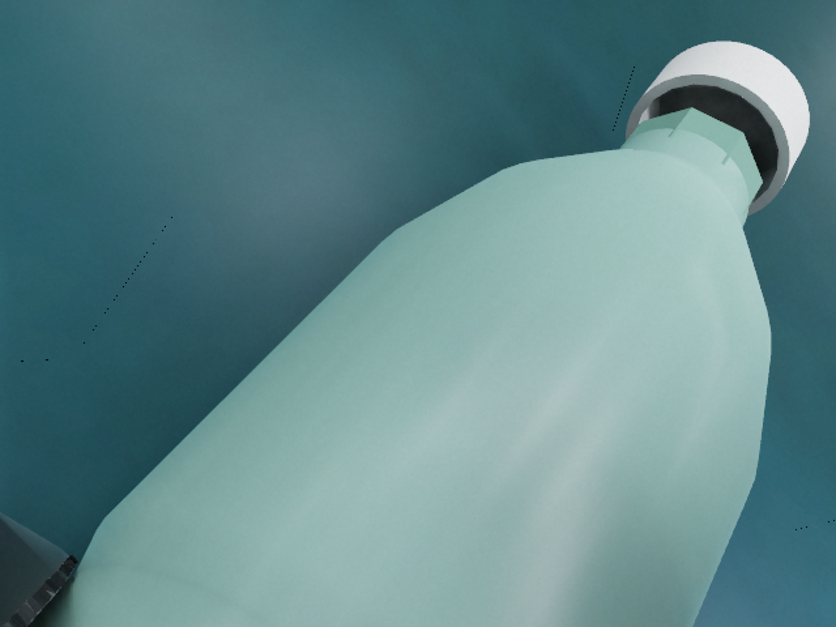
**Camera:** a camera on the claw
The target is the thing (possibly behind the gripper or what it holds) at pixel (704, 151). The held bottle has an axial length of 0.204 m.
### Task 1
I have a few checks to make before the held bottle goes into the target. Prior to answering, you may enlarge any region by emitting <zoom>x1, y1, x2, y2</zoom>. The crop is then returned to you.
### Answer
<zoom>316, 0, 836, 520</zoom>
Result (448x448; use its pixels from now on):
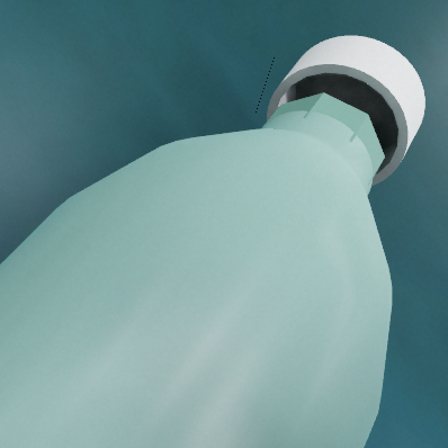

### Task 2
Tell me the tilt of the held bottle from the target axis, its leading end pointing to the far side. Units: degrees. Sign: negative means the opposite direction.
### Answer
0.9

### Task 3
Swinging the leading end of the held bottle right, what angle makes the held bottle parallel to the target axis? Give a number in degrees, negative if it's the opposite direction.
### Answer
-0.8

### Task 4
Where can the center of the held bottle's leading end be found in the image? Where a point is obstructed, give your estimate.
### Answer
(323, 148)

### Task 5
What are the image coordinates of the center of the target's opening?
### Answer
(334, 130)

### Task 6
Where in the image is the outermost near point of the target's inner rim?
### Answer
(365, 82)

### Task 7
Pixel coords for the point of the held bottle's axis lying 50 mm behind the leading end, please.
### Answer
(225, 290)

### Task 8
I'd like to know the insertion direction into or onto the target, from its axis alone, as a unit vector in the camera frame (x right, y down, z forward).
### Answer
[0.50, -0.59, 0.64]

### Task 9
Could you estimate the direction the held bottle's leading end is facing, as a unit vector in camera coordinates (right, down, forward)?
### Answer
[0.51, -0.57, 0.65]

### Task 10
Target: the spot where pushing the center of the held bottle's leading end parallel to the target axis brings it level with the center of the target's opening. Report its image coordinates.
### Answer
(335, 128)
